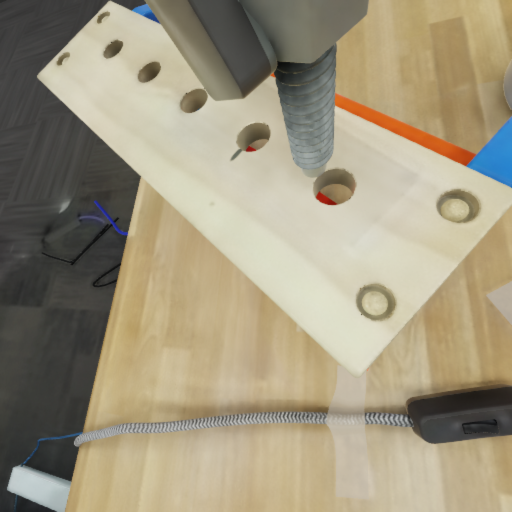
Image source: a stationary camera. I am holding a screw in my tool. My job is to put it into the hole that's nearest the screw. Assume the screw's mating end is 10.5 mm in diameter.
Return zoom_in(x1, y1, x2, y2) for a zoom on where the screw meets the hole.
zoom_in(200, 30, 410, 240)
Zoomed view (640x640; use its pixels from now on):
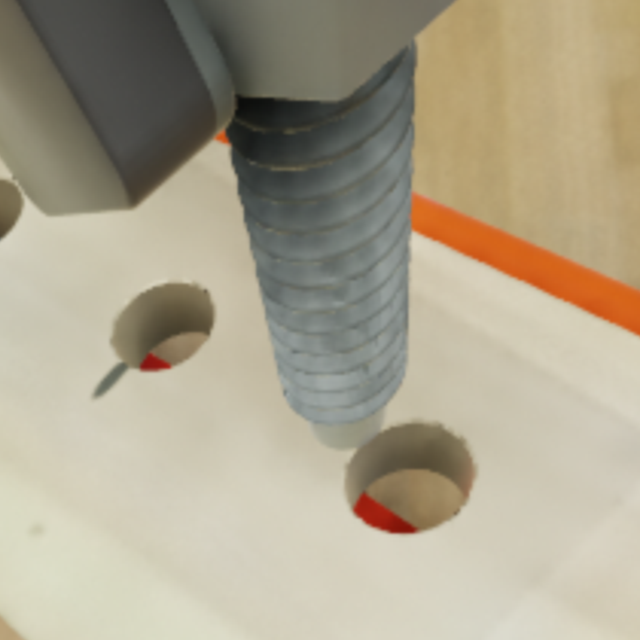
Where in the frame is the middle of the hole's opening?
(407, 476)
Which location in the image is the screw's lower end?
(346, 418)
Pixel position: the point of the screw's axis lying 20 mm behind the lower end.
(332, 270)
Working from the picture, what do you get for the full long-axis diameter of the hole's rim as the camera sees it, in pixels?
132
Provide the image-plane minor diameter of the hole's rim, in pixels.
109
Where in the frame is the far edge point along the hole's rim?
(403, 422)
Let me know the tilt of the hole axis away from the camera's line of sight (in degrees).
30.9
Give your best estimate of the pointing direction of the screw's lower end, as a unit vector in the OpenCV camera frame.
[0.26, 0.23, 0.94]
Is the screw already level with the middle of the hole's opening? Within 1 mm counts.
no
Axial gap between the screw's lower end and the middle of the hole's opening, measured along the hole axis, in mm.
14 mm
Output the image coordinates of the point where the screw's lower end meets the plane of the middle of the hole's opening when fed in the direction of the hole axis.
(356, 491)
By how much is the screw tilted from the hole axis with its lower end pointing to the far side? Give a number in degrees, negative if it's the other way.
3.2
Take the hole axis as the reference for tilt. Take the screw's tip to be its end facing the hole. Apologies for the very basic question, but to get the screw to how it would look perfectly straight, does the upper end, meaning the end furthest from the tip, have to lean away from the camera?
Yes
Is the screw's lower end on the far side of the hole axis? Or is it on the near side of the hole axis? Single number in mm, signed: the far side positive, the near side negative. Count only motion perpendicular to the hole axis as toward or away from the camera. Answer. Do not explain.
-1
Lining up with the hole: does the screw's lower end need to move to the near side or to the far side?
far side
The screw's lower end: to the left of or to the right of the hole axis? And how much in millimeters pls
6 mm left
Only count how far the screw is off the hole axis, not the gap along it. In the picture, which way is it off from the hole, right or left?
left
